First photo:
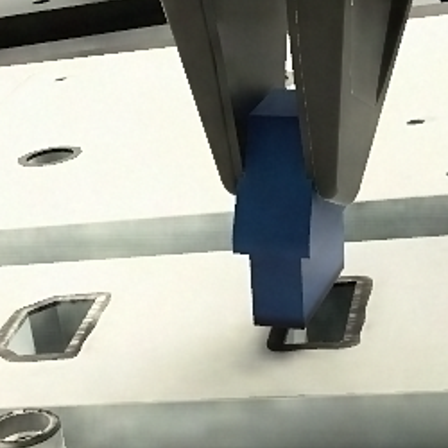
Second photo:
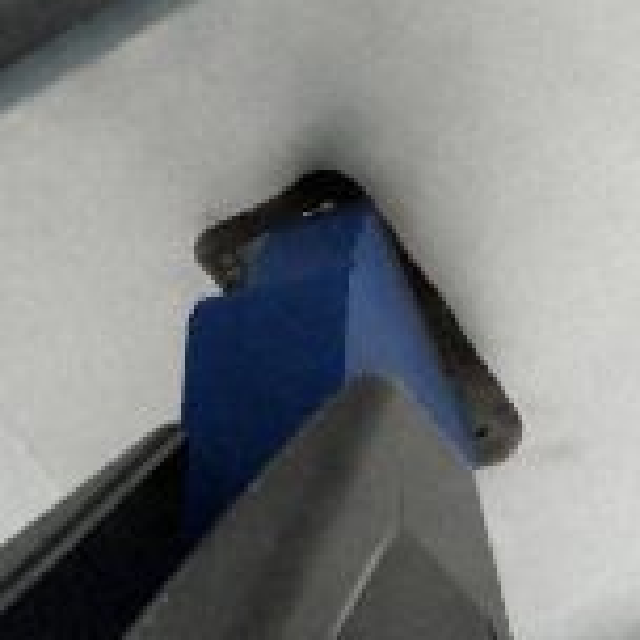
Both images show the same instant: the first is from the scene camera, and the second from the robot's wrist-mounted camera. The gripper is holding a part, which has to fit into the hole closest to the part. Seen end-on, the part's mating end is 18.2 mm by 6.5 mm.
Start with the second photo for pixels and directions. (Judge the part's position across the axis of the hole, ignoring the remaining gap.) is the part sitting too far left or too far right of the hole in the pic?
too far right
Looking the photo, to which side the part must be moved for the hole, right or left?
Left
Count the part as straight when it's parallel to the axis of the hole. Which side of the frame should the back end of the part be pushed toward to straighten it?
Right
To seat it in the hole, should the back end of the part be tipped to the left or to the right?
right
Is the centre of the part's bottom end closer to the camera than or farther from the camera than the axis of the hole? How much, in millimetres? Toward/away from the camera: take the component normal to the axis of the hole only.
closer, 2.5 mm
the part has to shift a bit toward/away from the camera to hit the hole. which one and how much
away, 2.5 mm
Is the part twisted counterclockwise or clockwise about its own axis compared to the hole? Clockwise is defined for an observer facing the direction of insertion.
clockwise
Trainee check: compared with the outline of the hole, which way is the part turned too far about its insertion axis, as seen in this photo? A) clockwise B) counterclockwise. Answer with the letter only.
A
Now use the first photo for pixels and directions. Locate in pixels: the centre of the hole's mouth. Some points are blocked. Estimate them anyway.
(321, 311)
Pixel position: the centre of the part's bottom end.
(300, 295)
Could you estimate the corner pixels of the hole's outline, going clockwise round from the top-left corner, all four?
(300, 284), (357, 280), (343, 341), (281, 344)
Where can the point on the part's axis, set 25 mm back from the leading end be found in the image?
(291, 105)
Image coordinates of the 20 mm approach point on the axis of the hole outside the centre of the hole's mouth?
(306, 162)
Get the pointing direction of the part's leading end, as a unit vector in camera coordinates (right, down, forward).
[0.13, 0.85, 0.52]
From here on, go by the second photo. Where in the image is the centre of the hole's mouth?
(363, 343)
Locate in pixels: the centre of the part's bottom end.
(377, 339)
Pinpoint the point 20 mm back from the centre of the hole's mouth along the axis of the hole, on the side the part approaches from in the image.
(327, 548)
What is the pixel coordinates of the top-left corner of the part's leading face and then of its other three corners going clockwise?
(271, 224), (372, 196), (479, 447), (383, 469)
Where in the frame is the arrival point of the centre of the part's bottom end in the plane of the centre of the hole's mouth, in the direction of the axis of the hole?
(382, 312)
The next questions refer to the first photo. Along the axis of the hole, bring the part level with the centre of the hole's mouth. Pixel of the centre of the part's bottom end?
(302, 316)
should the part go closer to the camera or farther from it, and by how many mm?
farther from the camera, 1.0 mm
